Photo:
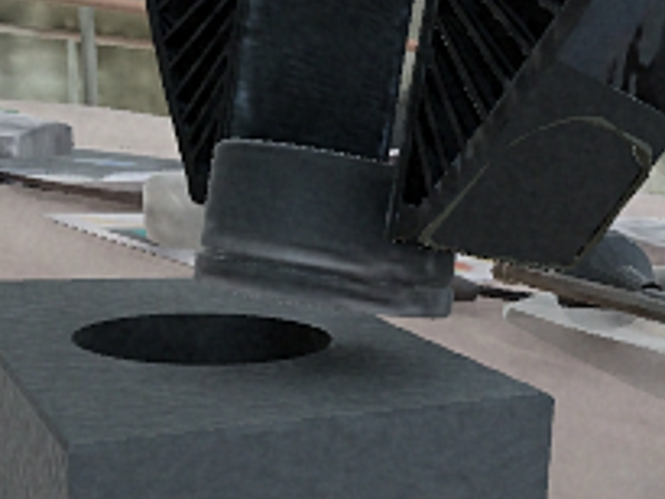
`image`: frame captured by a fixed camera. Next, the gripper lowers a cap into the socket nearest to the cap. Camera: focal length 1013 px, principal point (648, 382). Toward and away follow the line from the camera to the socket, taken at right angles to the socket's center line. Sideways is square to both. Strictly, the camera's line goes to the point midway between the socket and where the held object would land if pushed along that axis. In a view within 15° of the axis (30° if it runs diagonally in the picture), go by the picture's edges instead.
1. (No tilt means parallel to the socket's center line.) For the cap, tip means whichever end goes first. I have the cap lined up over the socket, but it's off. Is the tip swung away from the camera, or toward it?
Toward the camera.
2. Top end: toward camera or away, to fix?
toward
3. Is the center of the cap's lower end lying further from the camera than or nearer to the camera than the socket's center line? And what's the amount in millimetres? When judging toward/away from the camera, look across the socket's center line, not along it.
nearer, 16.0 mm
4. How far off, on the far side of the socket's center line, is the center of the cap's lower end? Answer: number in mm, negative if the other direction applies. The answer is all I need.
-16.0
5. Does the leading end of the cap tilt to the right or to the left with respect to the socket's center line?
left
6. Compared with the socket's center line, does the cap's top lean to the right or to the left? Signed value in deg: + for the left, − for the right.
-6
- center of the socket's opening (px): (208, 336)
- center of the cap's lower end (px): (326, 299)
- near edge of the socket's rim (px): (201, 365)
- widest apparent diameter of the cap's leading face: 261 px
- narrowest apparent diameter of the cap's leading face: 17 px
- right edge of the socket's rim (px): (332, 338)
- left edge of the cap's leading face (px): (192, 281)
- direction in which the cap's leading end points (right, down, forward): [-0.16, 0.98, 0.10]
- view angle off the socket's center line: 77°
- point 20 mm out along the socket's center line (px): (206, 187)
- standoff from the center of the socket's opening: 8.5 mm
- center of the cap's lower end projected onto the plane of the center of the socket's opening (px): (325, 366)
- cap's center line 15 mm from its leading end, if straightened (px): (328, 177)
